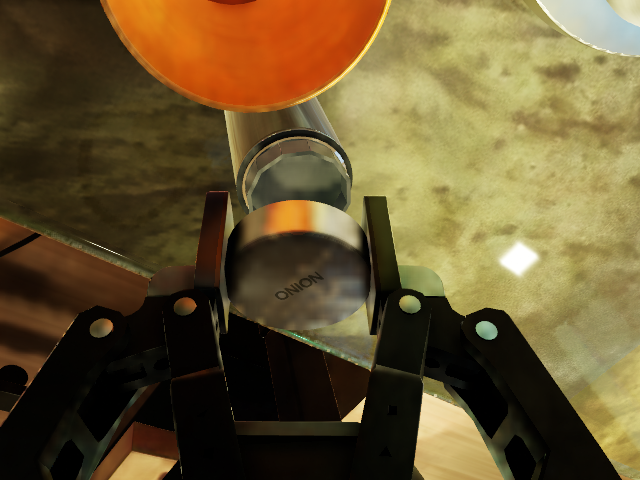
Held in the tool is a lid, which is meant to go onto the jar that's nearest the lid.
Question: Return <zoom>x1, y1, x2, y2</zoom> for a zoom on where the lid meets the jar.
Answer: <zoom>160, 90, 430, 360</zoom>
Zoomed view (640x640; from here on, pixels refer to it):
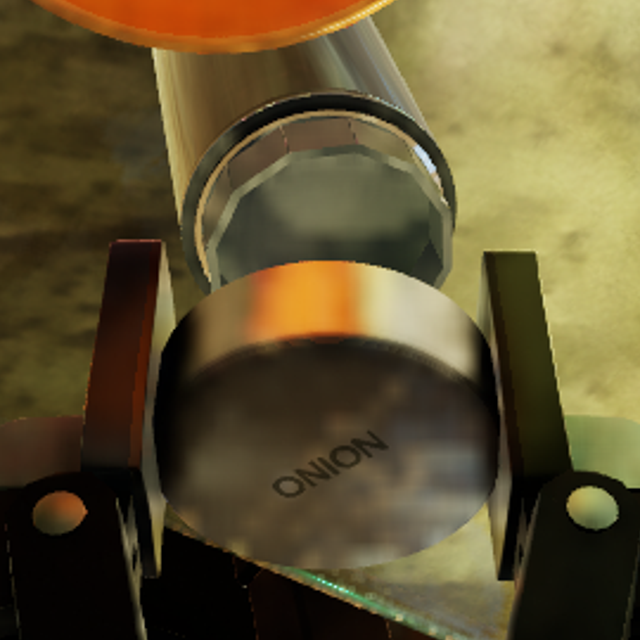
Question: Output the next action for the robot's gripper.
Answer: Tilt the lid's tail end 11° right and 6° toward the camera, pivoting on its leading end. Move the lid 6 mm right and 2 mm away from the camera. Then push it straight on.
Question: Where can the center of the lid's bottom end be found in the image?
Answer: [327, 390]
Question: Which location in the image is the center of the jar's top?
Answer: [332, 258]
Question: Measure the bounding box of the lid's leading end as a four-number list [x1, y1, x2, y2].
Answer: [157, 259, 496, 500]
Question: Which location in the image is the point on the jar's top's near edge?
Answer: [300, 149]
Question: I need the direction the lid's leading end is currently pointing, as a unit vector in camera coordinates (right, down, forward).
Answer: [-0.03, -0.69, 0.72]
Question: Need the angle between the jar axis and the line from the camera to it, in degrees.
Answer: 33°
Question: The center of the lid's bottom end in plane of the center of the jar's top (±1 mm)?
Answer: no
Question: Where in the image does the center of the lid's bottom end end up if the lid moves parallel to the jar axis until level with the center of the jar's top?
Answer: [291, 261]
